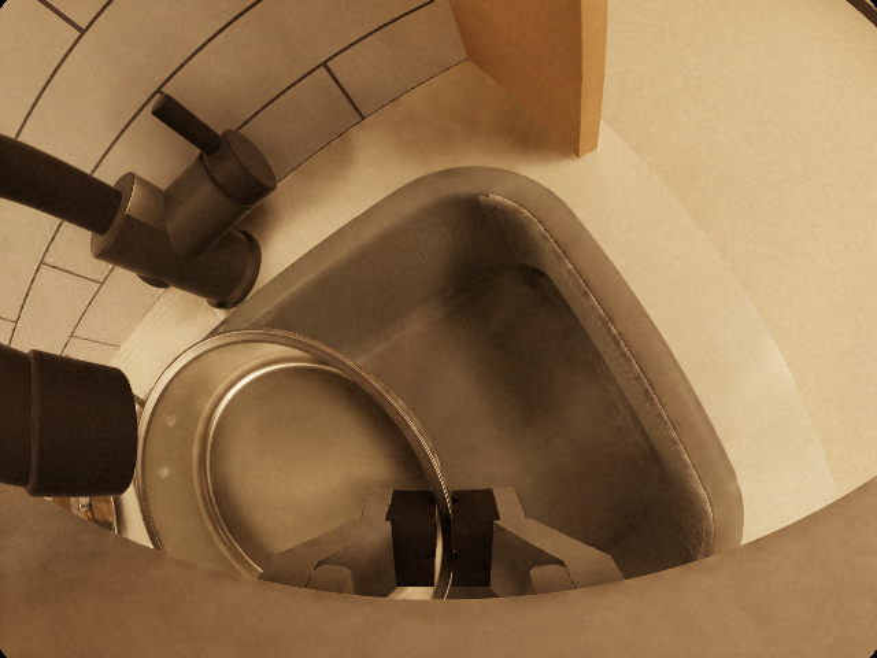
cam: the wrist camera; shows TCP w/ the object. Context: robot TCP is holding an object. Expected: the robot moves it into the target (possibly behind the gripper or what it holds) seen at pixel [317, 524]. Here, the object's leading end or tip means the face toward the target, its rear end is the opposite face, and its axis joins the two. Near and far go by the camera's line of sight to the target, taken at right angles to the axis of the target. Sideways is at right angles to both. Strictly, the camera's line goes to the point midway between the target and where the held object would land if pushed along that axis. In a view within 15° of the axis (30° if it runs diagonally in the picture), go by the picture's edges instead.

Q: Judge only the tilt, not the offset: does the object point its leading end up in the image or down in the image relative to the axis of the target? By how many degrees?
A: up, 9.1°
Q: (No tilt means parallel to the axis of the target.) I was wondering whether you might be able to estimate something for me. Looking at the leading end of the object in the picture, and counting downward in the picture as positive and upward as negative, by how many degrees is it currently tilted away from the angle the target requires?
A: -9.1°
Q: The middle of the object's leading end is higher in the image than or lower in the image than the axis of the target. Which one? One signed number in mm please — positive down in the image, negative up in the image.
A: -10.8
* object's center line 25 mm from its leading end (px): (266, 519)
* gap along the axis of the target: 8.2 mm
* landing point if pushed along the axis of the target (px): (321, 488)
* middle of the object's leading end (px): (307, 492)
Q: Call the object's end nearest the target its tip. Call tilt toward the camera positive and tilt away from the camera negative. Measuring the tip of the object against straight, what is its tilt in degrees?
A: -7.1°
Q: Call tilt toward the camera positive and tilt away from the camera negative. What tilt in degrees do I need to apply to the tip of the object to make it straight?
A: +7.1°
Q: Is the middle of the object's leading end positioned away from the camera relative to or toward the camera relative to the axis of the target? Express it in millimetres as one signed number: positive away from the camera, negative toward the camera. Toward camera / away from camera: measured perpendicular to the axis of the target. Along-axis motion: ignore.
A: -7.8
